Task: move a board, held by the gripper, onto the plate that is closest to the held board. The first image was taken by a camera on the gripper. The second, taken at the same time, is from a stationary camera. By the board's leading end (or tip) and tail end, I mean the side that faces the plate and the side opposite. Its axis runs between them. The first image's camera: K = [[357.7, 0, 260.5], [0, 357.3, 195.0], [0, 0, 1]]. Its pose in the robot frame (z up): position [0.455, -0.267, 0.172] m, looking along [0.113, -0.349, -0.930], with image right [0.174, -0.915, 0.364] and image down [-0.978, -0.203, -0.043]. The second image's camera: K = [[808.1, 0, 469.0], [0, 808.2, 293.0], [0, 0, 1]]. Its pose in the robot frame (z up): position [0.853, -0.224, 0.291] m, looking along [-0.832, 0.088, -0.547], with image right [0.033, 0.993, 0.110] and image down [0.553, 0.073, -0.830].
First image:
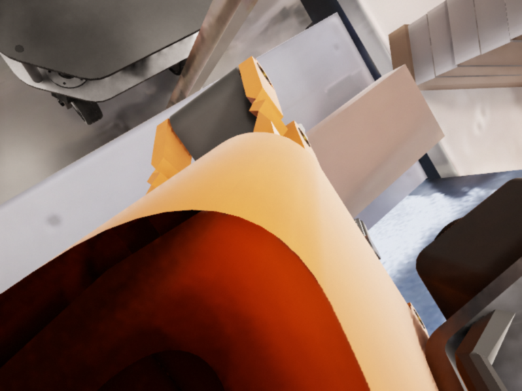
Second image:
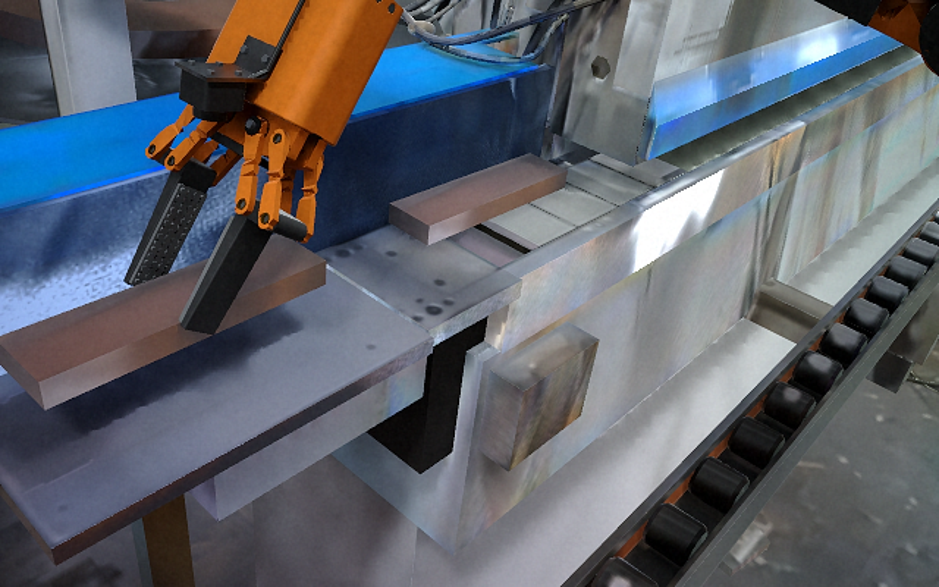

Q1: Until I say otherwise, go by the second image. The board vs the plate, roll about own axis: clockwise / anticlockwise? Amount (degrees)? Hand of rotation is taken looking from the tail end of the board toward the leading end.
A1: 1° anticlockwise
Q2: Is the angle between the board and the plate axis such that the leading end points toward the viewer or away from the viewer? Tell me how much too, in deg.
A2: 0°
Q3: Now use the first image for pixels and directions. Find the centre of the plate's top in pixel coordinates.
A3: (245, 199)
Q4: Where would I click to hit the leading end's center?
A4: (293, 197)
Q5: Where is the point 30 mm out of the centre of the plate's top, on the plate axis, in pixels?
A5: (265, 197)
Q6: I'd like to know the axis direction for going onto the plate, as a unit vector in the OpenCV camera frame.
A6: [-0.36, 0.04, 0.93]
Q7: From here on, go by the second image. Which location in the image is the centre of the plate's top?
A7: (209, 366)
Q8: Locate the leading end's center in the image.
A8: (180, 320)
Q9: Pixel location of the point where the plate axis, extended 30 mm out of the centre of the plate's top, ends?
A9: (206, 325)
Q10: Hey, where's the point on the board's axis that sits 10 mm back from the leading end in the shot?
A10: (179, 306)
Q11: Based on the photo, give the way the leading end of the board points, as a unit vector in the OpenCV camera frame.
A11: [-0.12, 0.83, 0.54]
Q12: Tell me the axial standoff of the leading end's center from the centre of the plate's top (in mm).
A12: 34.3
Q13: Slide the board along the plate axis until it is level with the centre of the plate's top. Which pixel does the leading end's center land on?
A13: (185, 368)
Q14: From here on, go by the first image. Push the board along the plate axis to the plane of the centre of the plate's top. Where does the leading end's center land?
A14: (267, 199)
